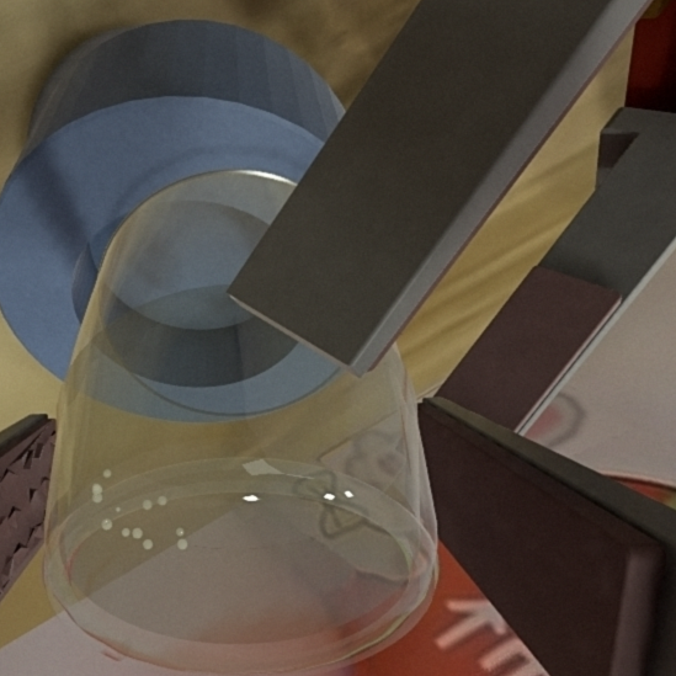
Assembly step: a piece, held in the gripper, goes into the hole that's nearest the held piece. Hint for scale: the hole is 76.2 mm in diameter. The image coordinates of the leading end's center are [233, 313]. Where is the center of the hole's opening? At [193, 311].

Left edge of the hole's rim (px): [74, 308]
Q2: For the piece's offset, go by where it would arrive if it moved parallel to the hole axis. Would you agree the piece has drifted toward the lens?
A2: Yes
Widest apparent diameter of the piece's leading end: 274 px
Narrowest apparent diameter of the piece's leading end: 246 px
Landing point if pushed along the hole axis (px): [232, 271]
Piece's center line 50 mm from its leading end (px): [235, 440]
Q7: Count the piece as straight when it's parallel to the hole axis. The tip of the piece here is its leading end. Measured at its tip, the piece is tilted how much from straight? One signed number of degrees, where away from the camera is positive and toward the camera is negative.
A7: +12°
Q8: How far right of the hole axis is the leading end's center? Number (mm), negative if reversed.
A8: 11.8
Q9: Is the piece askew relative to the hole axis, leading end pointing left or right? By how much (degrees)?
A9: Right, 1°
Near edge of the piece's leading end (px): [241, 168]
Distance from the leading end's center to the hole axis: 20.1 mm
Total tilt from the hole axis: 12°
